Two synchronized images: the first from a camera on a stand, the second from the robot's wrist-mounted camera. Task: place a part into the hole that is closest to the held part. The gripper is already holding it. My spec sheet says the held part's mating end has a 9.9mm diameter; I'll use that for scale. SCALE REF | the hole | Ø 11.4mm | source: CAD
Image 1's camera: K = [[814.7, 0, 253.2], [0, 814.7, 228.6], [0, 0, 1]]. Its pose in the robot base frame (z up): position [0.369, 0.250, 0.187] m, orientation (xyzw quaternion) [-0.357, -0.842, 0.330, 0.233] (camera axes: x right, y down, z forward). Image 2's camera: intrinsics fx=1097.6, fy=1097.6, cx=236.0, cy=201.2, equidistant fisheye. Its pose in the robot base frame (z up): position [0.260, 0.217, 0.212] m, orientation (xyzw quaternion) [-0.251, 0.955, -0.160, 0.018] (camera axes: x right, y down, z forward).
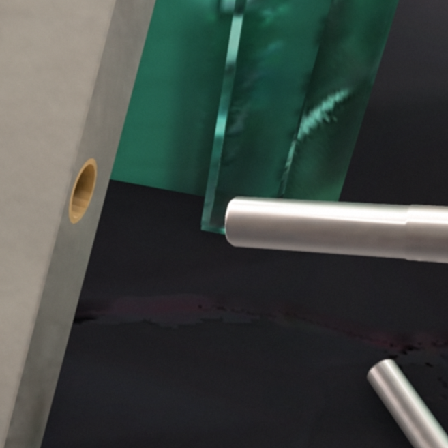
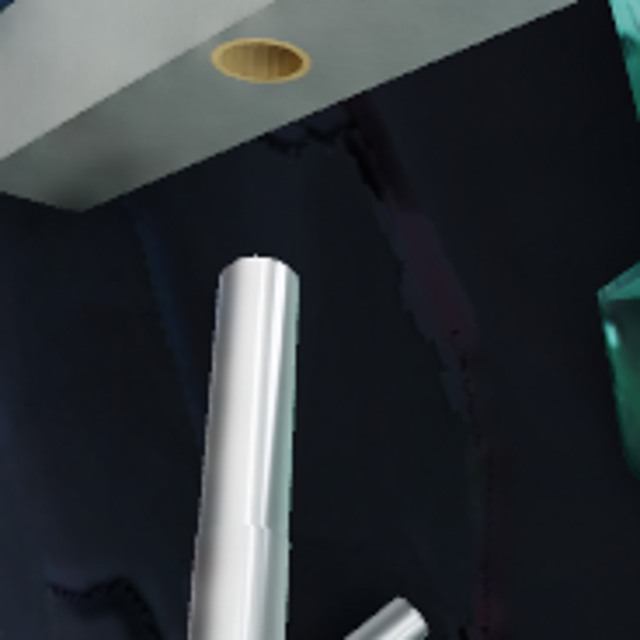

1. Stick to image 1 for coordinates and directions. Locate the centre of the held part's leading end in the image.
(231, 221)
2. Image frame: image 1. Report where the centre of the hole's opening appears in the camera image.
(83, 191)
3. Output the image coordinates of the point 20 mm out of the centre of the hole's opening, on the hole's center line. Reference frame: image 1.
(176, 219)
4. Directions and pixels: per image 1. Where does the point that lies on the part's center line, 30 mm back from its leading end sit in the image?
(382, 230)
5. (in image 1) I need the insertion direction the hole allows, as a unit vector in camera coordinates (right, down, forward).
[-0.95, -0.29, 0.09]
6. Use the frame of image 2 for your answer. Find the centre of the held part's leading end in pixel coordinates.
(259, 275)
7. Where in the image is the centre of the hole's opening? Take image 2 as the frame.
(261, 61)
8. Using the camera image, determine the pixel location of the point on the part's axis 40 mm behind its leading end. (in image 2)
(239, 582)
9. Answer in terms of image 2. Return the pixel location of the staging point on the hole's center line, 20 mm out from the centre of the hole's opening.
(251, 198)
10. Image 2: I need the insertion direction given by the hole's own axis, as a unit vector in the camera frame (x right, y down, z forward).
[0.07, -0.95, 0.32]
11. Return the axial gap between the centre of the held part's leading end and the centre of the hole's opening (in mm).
31 mm
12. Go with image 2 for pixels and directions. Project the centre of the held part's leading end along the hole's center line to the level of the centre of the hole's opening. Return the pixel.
(273, 54)
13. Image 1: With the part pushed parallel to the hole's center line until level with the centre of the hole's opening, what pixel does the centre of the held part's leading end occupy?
(86, 177)
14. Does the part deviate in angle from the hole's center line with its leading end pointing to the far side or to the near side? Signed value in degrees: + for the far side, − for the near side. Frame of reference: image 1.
+13
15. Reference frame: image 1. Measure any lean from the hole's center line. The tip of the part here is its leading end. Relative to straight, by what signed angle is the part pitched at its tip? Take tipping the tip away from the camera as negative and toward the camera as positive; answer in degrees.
-13°
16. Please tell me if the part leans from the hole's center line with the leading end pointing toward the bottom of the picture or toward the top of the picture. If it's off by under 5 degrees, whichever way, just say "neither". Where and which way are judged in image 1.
Down
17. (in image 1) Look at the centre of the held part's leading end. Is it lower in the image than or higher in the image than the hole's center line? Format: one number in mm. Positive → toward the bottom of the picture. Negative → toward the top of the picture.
-3
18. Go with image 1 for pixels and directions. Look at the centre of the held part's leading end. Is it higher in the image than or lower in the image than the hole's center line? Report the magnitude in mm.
Higher, 3 mm
